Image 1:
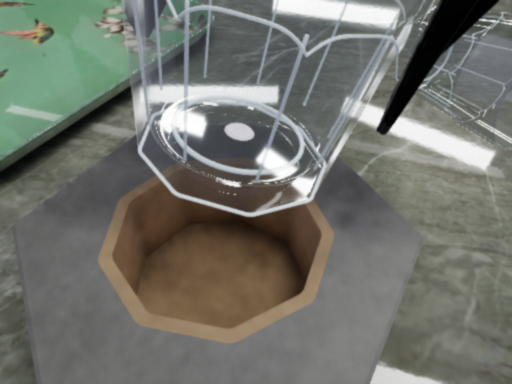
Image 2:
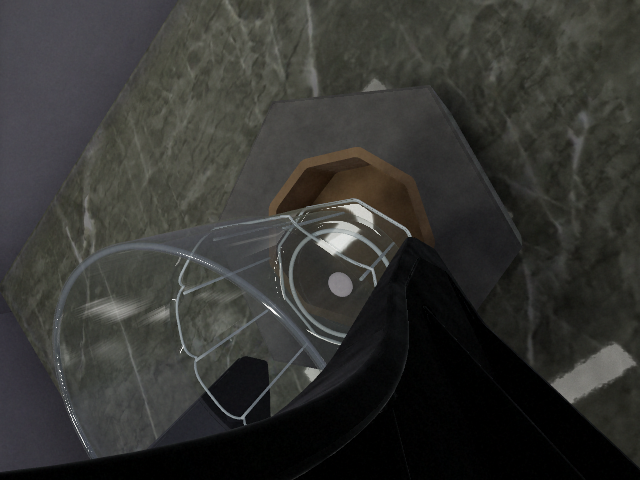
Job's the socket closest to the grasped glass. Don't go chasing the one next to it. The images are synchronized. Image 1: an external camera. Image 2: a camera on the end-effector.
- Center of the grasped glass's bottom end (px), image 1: (235, 150)
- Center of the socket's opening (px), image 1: (218, 230)
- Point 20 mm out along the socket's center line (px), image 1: (215, 191)
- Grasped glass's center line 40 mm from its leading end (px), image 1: (260, 34)
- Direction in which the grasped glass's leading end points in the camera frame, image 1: [-0.21, 0.74, 0.64]
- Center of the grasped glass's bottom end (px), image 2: (348, 277)
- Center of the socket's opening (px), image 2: (342, 238)
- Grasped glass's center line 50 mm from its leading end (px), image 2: (283, 338)
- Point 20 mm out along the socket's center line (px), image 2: (324, 242)
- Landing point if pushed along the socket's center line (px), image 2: (366, 268)
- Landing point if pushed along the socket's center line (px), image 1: (236, 197)
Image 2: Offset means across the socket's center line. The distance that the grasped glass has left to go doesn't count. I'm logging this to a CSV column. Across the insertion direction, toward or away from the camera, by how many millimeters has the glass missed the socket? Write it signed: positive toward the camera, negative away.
6.4
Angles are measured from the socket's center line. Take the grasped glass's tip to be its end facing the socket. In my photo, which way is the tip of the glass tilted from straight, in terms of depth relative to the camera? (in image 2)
Toward the camera
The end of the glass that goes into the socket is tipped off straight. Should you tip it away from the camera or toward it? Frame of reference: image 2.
away
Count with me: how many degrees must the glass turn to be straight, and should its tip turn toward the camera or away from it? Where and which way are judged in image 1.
4 degrees, away from the camera.
